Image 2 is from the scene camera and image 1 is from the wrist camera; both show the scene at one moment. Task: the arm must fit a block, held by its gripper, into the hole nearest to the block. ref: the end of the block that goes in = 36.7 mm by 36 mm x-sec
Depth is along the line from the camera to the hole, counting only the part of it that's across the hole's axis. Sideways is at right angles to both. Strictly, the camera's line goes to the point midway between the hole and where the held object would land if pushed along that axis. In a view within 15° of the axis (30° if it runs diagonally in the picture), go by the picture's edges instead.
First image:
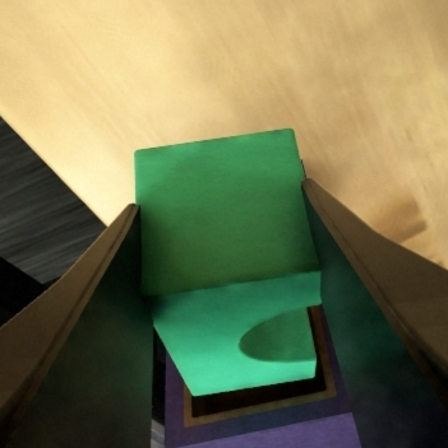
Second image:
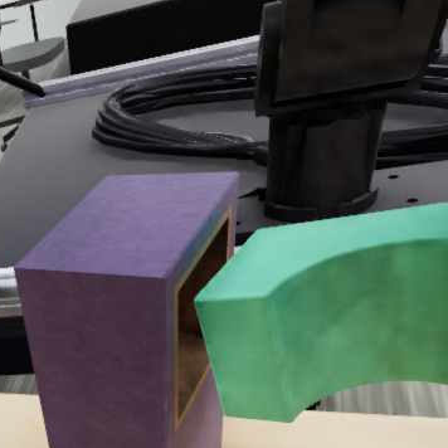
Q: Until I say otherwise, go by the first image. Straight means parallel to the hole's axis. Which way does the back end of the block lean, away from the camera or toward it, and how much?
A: Toward the camera, 16 degrees.
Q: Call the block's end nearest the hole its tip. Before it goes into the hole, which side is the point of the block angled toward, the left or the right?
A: It's angled toward the left.
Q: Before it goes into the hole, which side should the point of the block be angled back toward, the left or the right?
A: It should be angled back toward the right.
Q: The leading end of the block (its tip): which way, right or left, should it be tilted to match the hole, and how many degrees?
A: Right, 5°
